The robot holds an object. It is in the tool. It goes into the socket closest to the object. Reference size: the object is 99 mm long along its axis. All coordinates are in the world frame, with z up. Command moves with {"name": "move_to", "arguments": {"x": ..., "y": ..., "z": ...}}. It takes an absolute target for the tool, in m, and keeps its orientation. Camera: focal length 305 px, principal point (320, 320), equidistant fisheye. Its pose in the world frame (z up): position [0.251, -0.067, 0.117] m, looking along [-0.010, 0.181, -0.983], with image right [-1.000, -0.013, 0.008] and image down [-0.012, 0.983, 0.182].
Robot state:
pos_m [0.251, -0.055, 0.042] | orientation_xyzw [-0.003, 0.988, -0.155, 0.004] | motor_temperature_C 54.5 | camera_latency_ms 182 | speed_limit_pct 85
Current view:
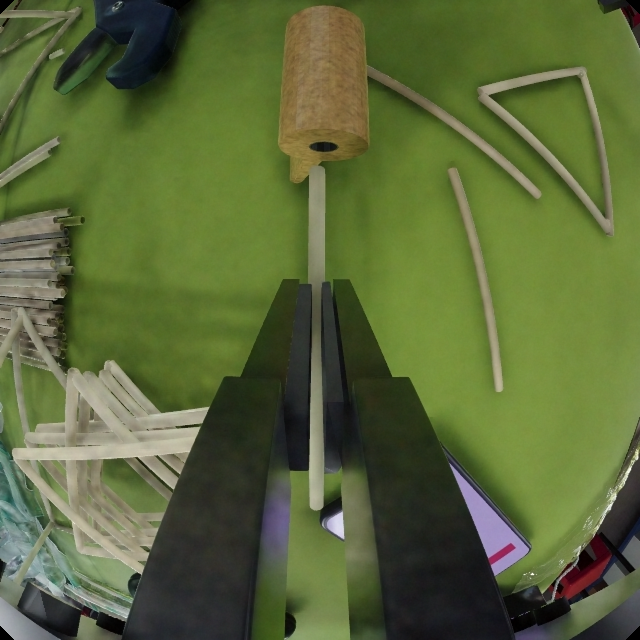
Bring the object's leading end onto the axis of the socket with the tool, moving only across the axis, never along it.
{"name": "move_to", "arguments": {"x": 0.249, "y": -0.055, "z": 0.045}}
